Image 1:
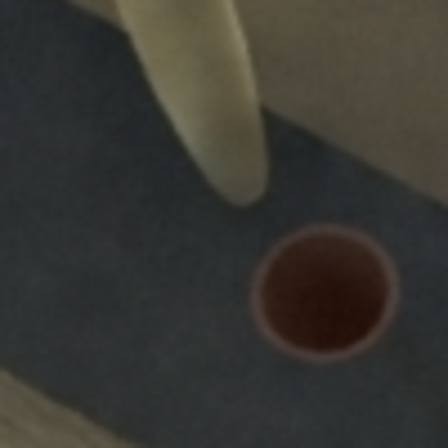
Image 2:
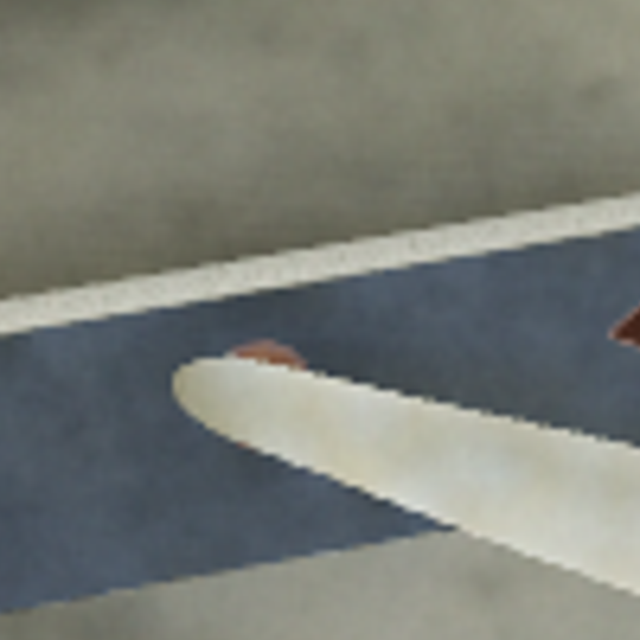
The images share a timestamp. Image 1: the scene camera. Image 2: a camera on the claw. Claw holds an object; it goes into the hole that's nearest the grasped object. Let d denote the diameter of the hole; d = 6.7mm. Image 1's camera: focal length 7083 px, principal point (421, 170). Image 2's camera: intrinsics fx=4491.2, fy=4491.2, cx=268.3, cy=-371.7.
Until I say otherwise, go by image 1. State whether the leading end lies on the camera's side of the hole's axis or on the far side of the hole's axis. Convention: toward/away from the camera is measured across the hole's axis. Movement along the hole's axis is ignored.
Far side

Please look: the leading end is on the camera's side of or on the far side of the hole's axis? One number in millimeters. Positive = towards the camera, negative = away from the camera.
-5.8

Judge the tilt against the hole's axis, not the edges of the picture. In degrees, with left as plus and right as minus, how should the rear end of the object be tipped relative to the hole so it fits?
-2°

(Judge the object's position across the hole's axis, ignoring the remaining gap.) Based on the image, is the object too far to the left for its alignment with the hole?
Yes

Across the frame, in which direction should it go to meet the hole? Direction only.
right

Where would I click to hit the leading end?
(244, 188)

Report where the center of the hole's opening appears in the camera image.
(324, 292)

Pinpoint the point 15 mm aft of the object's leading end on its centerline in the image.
(199, 68)

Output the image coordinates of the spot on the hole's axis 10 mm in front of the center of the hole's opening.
(303, 217)

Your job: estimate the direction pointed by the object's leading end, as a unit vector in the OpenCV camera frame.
[0.13, 0.41, 0.90]

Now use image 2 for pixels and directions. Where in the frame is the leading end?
(188, 383)

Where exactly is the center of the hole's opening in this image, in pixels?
(263, 395)

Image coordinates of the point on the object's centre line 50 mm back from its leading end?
(332, 423)

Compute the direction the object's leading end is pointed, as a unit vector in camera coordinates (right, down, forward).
[-0.19, 0.11, 0.97]

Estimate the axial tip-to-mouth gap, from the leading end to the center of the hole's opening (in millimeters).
3.0 mm

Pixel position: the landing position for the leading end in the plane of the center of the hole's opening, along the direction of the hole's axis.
(180, 381)

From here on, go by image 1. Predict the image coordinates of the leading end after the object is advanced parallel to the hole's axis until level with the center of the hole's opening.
(251, 211)

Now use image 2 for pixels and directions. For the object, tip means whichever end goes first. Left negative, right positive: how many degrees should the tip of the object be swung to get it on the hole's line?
-2°

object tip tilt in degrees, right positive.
2
